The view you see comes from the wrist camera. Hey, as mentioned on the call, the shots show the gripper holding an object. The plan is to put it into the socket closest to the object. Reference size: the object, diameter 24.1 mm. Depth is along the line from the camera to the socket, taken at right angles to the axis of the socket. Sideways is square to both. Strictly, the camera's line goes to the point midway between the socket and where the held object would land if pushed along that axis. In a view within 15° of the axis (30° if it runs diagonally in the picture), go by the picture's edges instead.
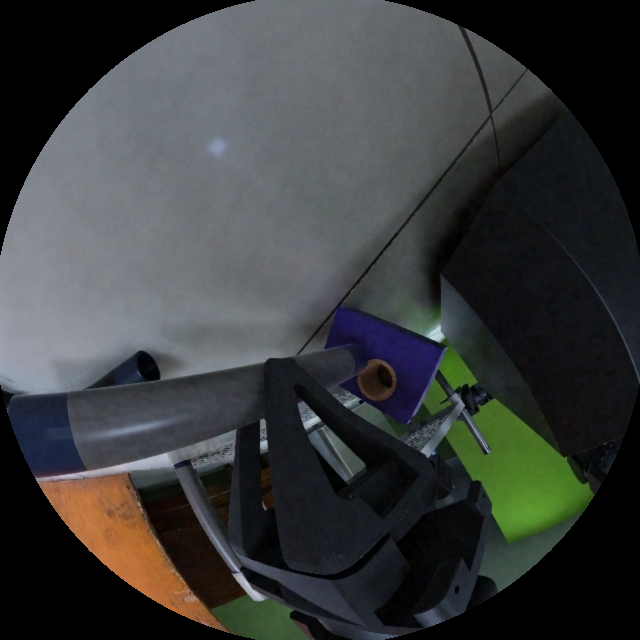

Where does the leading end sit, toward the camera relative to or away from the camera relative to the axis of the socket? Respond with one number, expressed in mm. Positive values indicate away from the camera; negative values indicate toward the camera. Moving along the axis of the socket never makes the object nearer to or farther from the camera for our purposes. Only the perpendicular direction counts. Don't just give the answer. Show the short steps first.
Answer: Leading end at (354, 358), socket at (376, 380)
Gap along the axis ≈ 20.9 mm
Pushed straight in, it lands at (366, 356)
Its miss has a component of 2.0 px away from the camera
Scale that way ≈ 1.08 px/mm
Offset = 2.0 / 1.08 = 1.9 mm
Answer: 1.9

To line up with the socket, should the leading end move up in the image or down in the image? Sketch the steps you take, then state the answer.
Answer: Leading end at (354, 358), socket at (376, 380)
Gap along the axis ≈ 20.9 mm
Pushed straight in, it lands at (366, 356)
Its miss has a component of 25.9 px up in the image
Scale that way ≈ 1.19 px/mm
Offset = 25.9 / 1.19 = 21.8 mm
Answer: Down

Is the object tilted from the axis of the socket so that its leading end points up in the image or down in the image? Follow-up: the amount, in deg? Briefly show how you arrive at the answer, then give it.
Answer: Leading end at (354, 358)
50 mm back along its center line: (314, 373)
If it were straight, that would be at (311, 367)
The difference has a component of 6.3 px down in the image
At about 1.72 px/mm, that's 6.3 / 1.72 = 3.7 mm
Its tail end leans asin(3.7 / 50) = 4° that way, so its leading end points up in the image
Answer: 4° up

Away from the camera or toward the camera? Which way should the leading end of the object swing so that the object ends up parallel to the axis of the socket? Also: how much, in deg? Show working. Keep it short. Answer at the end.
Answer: Leading end at (354, 358)
50 mm back along its center line: (314, 373)
If it were straight, that would be at (311, 367)
The difference has a component of 1.5 px toward the camera
At about 1.32 px/mm, that's 1.5 / 1.32 = 1.1 mm
Its tail end leans asin(1.1 / 50) = 1° that way, so its leading end points away from the camera
Answer: 1° toward
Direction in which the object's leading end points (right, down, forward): [0.58, -0.02, 0.82]
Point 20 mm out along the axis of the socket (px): (365, 385)
